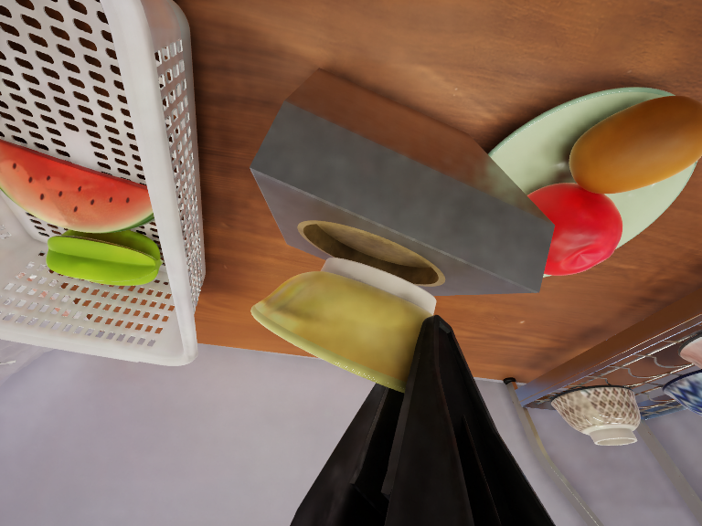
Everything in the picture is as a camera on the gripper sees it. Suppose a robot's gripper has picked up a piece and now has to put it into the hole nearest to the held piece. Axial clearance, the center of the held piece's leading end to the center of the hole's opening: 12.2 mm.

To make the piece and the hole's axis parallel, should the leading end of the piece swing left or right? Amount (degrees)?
Left, 1°
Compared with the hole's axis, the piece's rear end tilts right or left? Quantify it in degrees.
Left, 1°
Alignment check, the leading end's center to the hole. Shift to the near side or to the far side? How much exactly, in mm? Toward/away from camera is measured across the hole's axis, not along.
Hard to tell from this view: probably between 2.0 mm to the near side and 10.0 mm to the far side. A closer look or another angle would help.
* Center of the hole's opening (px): [368, 258]
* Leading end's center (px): [379, 280]
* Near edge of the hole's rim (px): [372, 236]
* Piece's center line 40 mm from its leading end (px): [355, 345]
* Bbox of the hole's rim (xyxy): [303, 224, 438, 284]
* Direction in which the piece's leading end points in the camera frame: [0.37, -0.91, 0.18]
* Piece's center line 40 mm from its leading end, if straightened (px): [355, 345]
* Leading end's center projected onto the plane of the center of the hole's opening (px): [386, 262]
